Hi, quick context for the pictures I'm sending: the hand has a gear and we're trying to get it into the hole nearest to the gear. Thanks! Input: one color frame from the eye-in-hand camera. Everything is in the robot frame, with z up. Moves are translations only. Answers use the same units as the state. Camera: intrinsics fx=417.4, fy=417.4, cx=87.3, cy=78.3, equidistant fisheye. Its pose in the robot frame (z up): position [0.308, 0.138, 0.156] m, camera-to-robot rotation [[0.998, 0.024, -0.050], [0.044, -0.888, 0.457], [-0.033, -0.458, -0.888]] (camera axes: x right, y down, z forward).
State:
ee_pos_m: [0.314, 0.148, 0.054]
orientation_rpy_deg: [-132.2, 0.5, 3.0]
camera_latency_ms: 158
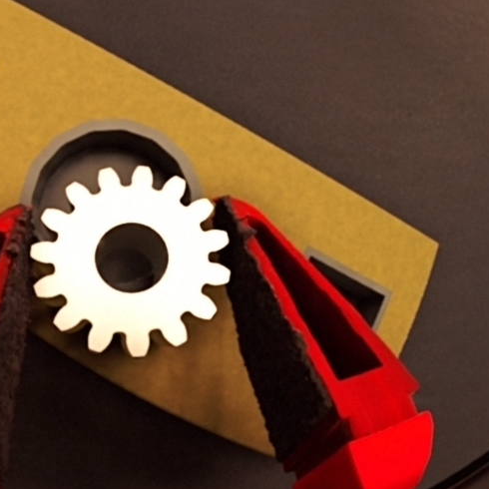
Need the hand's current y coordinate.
0.148
